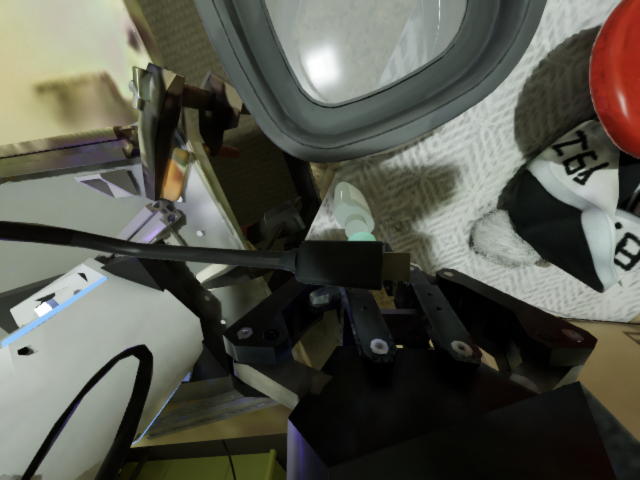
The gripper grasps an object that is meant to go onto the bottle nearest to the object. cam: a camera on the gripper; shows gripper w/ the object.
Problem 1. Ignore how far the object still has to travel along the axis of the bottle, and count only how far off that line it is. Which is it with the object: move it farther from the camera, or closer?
Move it closer to the camera, 9 mm.
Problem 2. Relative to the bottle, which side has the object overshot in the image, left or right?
Right
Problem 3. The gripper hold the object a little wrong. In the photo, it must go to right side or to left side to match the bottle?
Left side
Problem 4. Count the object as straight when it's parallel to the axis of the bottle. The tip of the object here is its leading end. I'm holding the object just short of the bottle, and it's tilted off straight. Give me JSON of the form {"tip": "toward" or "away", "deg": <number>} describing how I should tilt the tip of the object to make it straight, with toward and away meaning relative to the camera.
{"tip": "away", "deg": 16}
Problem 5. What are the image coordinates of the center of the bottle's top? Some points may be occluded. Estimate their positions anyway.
(356, 230)
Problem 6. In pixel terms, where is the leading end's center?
(361, 242)
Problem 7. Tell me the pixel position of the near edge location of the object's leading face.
(359, 231)
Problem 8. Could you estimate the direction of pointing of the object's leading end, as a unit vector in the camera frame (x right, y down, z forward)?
[0.00, -0.67, 0.74]
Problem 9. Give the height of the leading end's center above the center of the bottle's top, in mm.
5 mm
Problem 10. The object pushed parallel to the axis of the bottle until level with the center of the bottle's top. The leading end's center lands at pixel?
(360, 239)
